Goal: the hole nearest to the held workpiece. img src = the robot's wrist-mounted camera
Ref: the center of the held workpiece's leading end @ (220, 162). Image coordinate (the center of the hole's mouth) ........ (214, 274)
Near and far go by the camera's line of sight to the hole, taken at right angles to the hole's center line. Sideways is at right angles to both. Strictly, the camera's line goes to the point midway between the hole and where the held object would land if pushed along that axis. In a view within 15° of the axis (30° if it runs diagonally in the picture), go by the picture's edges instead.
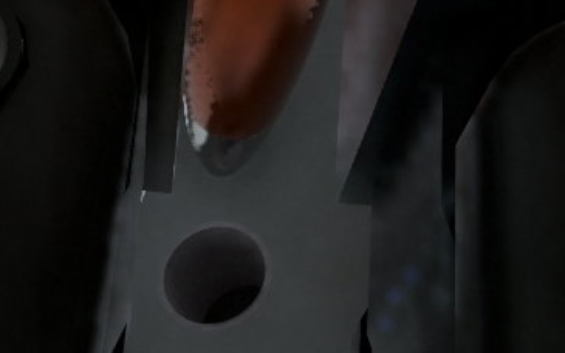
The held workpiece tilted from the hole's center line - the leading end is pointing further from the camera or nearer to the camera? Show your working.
Leading end at (220, 162)
20 mm back along its center line: (239, 68)
If it were straight, that would be at (171, 61)
The difference has a component of 31.1 px nearer to the camera
At about 8.44 px/mm, that's 31.1 / 8.44 = 3.7 mm
Its back end leans asin(3.7 / 20) = 11° that way, so its leading end points further from the camera
Final answer: further

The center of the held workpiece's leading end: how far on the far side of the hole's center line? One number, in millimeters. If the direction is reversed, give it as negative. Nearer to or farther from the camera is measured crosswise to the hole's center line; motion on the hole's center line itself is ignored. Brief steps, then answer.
Leading end at (220, 162), hole at (214, 274)
Gap along the axis ≈ 8.6 mm
Pushed straight in, it lands at (238, 198)
Its miss has a component of 55.1 px further from the camera
Scale that way ≈ 7.63 px/mm
Offset = 55.1 / 7.63 = 7.2 mm
Final answer: 7.2

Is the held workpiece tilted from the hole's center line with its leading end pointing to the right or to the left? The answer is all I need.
left

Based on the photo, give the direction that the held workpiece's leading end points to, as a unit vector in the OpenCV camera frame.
[-0.15, 0.46, 0.88]
